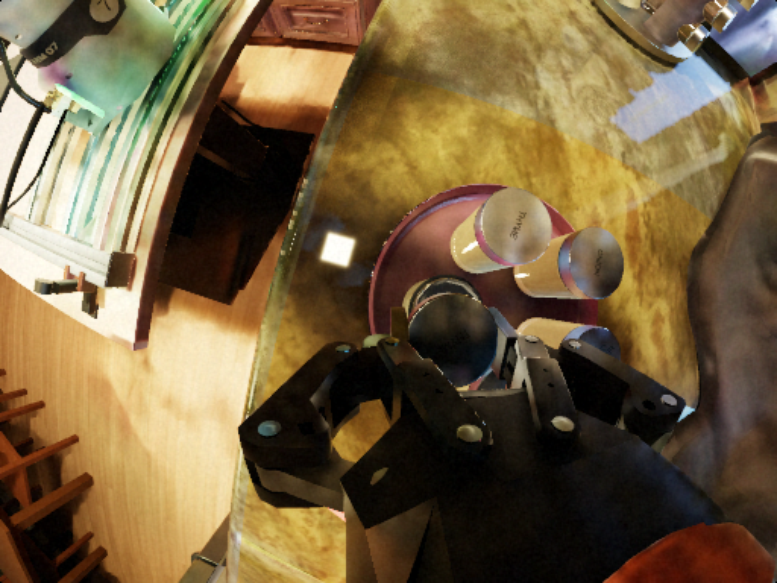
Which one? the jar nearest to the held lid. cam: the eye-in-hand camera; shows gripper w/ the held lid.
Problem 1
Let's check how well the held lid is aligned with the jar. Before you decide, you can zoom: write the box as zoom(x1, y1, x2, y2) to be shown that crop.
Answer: zoom(360, 210, 570, 420)
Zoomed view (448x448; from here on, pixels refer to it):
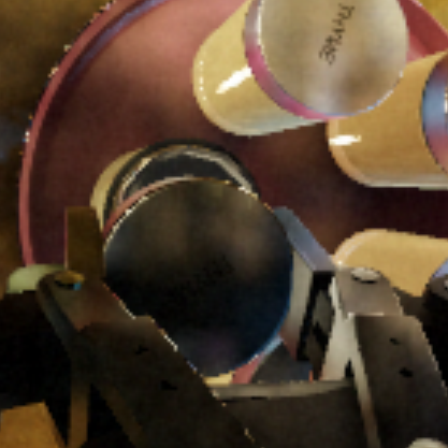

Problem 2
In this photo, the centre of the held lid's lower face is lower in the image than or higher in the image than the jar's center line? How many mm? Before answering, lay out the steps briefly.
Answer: Leading end at (187, 273), jar at (192, 223)
Gap along the axis ≈ 15.2 mm
Pushed straight on, it lands at (176, 264)
Its miss has a component of 41.5 px down in the image
Scale that way ≈ 4.04 px/mm
Offset = 41.5 / 4.04 = 10.3 mm
So: 10.3 mm lower

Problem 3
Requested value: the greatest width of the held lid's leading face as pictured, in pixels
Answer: 192

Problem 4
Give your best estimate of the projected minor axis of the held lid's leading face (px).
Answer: 183

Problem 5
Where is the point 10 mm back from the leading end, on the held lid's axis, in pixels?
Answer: (195, 279)

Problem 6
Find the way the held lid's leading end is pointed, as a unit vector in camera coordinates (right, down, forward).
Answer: [-0.01, -0.01, 1.00]

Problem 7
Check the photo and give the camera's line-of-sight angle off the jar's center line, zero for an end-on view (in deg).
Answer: 11

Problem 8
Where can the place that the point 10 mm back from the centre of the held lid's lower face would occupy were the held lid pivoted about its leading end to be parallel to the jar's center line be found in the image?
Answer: (195, 279)
